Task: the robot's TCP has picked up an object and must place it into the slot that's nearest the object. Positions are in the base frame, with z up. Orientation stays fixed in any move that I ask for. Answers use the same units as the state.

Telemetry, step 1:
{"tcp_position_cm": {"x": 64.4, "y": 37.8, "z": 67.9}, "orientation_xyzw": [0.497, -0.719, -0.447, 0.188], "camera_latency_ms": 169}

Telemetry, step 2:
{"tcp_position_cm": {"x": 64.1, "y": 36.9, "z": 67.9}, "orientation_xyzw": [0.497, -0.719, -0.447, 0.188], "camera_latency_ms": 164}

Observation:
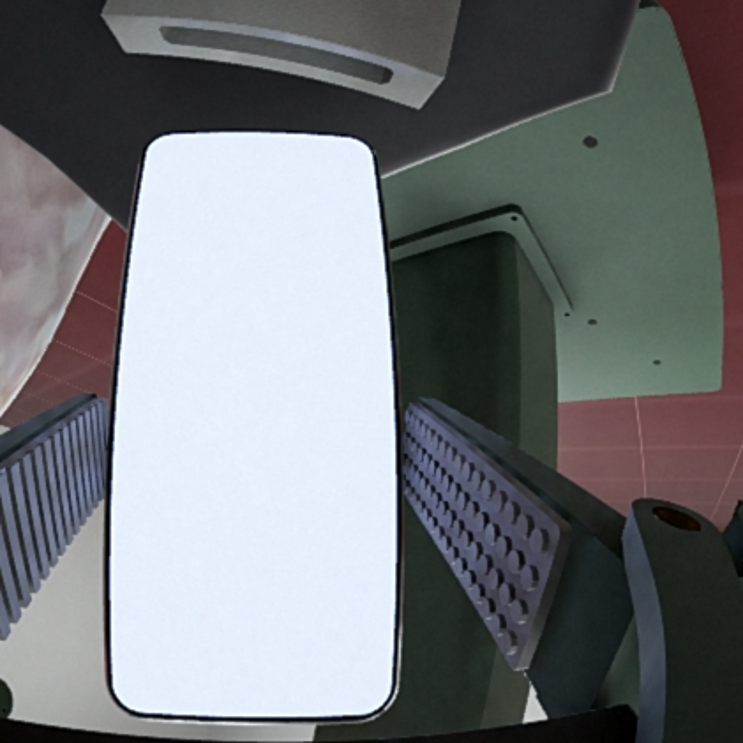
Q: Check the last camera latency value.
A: 164 ms
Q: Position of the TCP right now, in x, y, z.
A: {"x": 64.1, "y": 36.9, "z": 67.9}
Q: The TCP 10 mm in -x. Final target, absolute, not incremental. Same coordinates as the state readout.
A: {"x": 63.1, "y": 36.9, "z": 67.9}
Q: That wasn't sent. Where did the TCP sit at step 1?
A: {"x": 64.4, "y": 37.8, "z": 67.9}
